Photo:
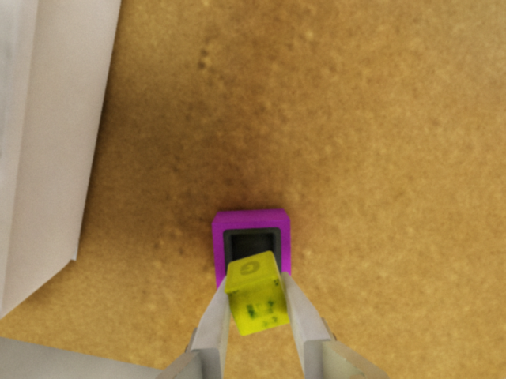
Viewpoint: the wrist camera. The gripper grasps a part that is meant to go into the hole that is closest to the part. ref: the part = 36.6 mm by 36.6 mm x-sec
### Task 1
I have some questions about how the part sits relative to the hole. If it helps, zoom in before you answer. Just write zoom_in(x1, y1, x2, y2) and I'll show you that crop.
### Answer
zoom_in(190, 190, 320, 320)
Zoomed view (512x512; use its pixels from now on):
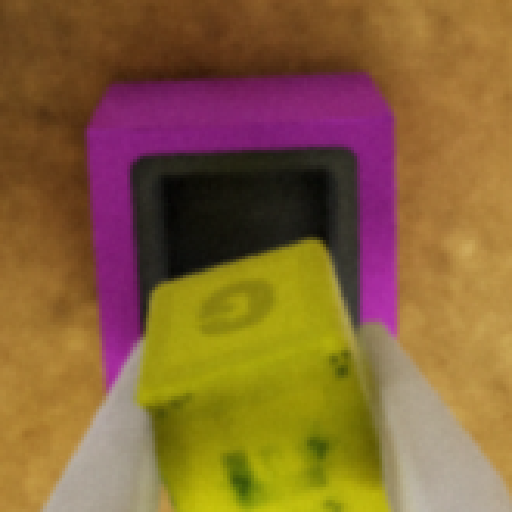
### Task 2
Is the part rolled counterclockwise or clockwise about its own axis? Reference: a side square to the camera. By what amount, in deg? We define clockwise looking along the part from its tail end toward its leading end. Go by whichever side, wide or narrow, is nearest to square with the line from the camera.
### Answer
14° counterclockwise
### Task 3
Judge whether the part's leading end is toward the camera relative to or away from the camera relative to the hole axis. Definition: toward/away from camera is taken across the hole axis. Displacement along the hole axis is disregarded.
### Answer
away
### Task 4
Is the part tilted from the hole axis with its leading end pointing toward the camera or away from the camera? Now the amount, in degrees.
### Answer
2° toward
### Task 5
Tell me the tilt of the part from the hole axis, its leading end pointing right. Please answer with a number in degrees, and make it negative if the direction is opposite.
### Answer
0
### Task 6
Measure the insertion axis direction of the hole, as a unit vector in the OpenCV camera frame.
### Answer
[-0.02, -0.17, 0.99]
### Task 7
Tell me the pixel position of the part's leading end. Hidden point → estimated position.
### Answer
(261, 334)
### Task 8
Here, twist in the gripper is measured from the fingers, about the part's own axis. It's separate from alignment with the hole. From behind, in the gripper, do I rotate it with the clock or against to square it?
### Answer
with
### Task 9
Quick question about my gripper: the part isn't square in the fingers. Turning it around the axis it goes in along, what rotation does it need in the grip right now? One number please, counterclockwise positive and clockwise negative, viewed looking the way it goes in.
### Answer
-14°
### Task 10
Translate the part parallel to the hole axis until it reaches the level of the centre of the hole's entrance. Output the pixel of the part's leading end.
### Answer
(258, 286)
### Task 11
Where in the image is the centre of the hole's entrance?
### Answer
(248, 257)
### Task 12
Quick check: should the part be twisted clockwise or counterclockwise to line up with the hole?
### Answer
clockwise
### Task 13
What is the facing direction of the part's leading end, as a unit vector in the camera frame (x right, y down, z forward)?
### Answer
[-0.03, -0.20, 0.98]
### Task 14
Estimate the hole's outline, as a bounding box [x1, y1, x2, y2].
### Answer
[151, 166, 341, 345]
